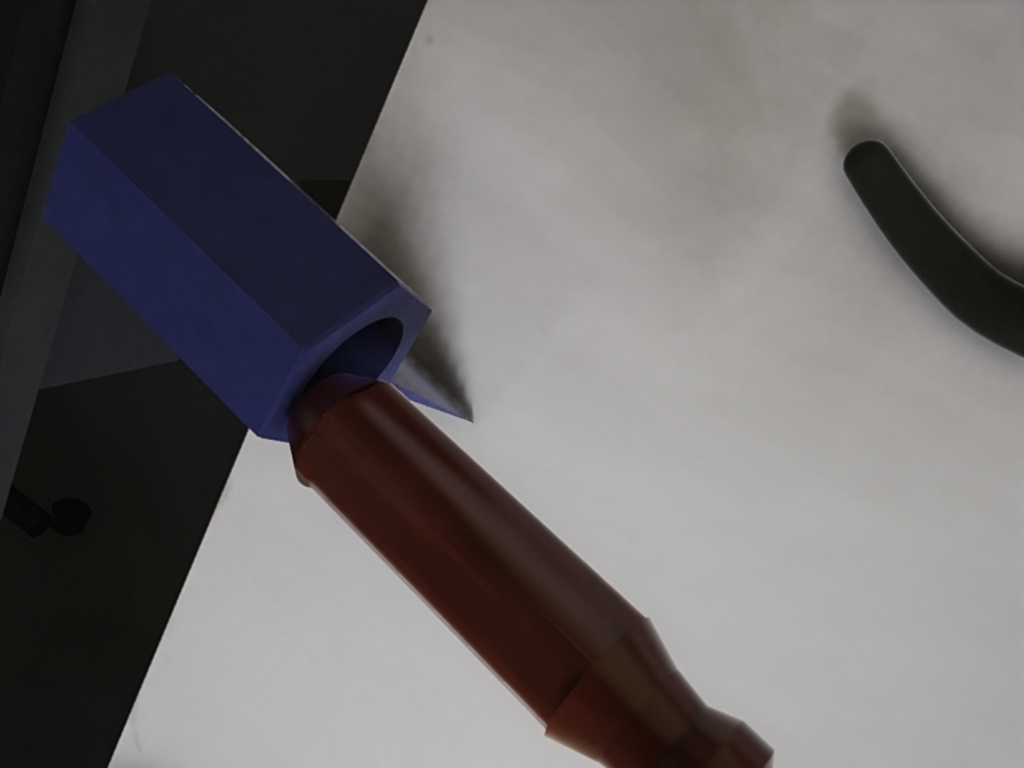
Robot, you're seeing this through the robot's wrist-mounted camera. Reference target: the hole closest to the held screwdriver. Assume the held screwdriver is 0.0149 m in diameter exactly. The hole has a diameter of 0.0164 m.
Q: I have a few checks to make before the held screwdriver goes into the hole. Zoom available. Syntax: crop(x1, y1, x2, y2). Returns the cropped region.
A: crop(160, 248, 680, 768)
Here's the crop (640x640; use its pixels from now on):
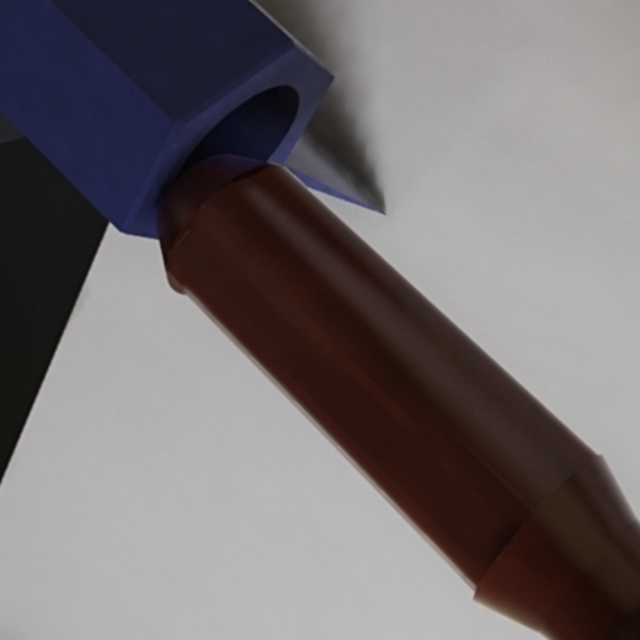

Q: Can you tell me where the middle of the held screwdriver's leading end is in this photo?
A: (194, 191)

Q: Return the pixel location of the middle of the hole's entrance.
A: (236, 151)

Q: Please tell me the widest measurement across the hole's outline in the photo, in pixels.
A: 173 px

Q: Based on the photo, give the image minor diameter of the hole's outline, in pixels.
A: 62 px

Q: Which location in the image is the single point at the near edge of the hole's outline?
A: (214, 126)

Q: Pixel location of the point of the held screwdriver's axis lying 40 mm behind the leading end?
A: (511, 499)

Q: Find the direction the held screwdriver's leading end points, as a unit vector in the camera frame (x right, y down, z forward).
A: [-0.70, -0.59, 0.40]

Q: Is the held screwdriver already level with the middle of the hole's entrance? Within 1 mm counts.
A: Yes

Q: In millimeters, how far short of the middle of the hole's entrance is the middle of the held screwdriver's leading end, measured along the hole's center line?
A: 1.0 mm

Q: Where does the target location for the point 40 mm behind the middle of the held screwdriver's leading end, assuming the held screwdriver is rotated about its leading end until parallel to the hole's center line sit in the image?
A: (513, 507)

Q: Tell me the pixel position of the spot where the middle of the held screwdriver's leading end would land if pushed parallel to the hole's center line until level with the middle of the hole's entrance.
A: (187, 184)

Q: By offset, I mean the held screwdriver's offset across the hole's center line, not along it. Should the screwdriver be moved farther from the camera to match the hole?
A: Yes

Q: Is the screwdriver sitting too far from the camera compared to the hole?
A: No

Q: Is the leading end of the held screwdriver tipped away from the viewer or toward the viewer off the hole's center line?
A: Away

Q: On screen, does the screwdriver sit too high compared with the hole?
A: No
